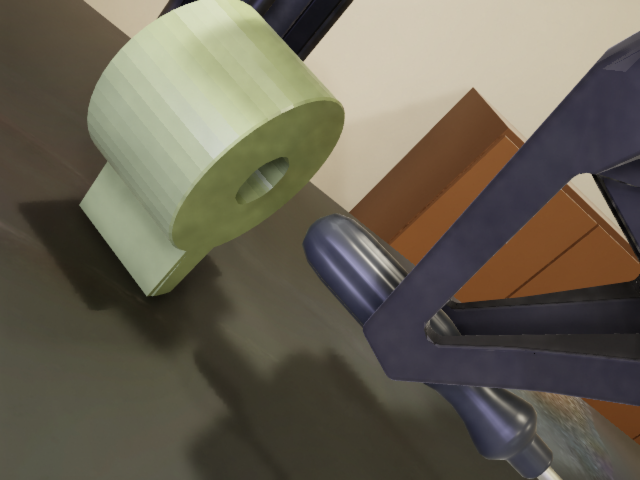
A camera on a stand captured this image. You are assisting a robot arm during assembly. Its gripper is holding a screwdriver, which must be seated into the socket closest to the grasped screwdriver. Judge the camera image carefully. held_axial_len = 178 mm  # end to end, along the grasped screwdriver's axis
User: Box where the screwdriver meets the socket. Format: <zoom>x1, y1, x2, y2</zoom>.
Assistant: <zoom>200, 80, 450, 330</zoom>
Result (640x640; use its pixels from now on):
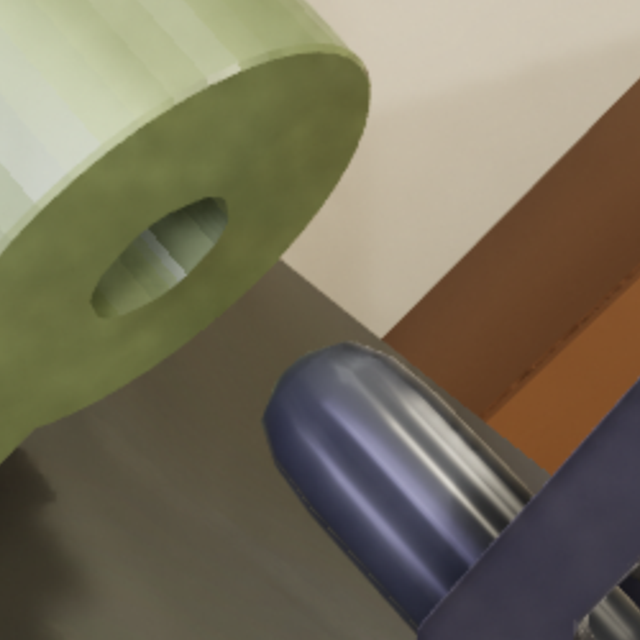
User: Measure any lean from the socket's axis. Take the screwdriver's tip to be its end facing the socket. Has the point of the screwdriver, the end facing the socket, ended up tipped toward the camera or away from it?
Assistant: Toward the camera
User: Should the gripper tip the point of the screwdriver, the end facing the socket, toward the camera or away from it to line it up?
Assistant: Away from it
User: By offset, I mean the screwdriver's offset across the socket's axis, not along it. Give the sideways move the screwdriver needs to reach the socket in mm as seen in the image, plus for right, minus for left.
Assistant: -3 mm
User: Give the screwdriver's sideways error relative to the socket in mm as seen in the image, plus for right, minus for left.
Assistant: +3 mm
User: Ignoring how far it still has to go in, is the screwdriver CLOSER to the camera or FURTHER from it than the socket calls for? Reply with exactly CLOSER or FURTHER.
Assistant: CLOSER
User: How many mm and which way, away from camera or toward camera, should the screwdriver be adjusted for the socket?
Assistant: 4 mm away from the camera.
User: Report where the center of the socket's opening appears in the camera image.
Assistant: (161, 259)
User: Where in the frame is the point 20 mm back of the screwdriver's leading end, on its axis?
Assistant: (428, 514)
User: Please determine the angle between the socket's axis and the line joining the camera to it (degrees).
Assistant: 70°
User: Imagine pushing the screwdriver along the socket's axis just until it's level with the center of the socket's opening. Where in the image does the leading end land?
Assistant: (174, 229)
